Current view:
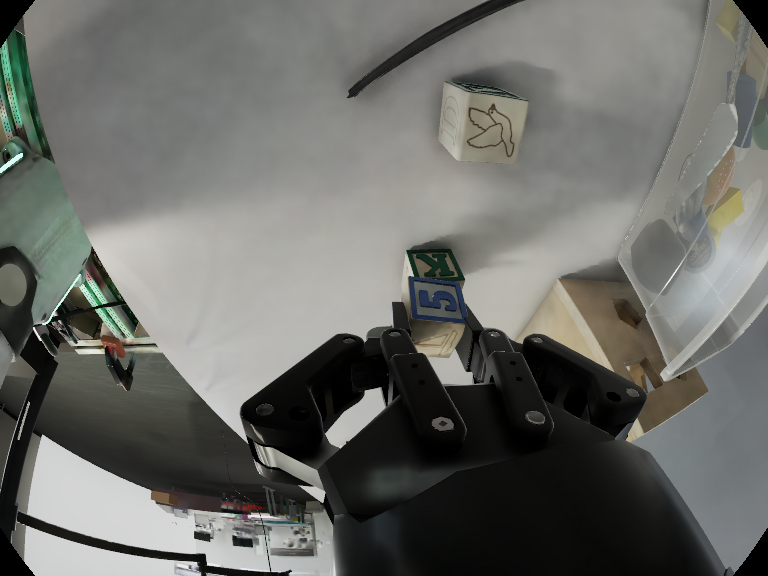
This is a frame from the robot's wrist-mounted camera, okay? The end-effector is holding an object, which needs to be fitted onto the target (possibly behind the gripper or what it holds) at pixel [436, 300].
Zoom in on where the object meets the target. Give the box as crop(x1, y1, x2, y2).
crop(340, 240, 490, 390)
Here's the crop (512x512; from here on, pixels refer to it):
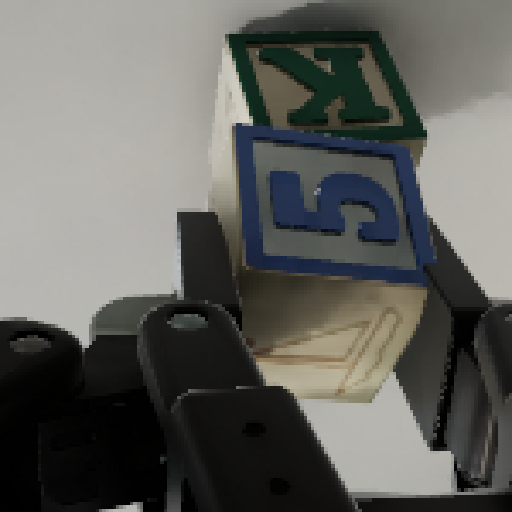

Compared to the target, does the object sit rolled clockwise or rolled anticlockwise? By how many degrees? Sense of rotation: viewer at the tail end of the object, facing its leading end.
Clockwise, 6.9 deg

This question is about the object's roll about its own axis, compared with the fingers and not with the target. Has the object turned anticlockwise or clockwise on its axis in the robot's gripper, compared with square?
Clockwise

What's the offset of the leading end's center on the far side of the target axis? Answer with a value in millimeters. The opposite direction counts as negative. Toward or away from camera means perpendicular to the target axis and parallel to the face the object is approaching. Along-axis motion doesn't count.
-7

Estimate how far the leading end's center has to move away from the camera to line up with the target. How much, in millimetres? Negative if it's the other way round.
+7

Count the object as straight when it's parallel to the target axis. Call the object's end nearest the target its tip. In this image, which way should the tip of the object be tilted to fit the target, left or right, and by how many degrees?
Left, 7.4 degrees

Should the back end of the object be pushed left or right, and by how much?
Right, 7.4°

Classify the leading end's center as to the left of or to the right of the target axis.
Left

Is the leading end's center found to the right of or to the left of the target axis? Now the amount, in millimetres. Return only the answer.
Left, 5 mm

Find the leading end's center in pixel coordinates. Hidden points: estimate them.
[296, 198]

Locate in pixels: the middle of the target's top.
[330, 206]

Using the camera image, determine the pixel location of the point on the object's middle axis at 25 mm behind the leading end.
[311, 320]

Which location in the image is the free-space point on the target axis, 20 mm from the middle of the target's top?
[361, 297]

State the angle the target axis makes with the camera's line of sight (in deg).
50.4 deg

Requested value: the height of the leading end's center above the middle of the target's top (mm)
2 mm

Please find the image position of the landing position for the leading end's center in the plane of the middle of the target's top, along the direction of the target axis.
[293, 188]
